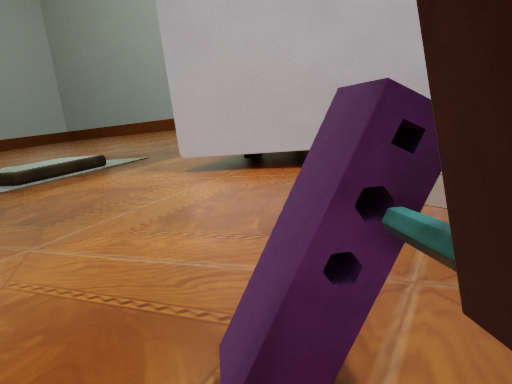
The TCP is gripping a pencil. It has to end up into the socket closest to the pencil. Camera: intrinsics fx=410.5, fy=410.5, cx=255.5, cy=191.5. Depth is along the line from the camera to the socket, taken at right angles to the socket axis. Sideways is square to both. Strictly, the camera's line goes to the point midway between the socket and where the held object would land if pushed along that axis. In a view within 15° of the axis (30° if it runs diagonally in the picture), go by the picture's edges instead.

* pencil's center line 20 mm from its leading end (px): (423, 232)
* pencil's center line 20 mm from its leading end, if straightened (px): (430, 239)
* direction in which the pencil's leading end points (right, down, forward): [-0.01, -0.10, 1.00]
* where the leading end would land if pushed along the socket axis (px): (380, 210)
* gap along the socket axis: 11.7 mm
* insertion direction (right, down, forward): [-0.11, -0.19, 0.98]
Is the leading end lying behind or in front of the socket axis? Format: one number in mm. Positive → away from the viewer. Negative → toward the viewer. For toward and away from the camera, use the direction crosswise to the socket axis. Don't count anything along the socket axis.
2.8
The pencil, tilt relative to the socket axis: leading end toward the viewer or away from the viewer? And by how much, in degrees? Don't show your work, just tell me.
7 degrees away
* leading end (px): (395, 219)
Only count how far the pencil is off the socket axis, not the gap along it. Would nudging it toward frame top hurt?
No
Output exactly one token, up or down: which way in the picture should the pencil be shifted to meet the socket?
up
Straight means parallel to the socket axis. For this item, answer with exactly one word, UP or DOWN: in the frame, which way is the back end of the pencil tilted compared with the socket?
UP
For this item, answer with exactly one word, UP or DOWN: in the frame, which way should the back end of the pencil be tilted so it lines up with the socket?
DOWN
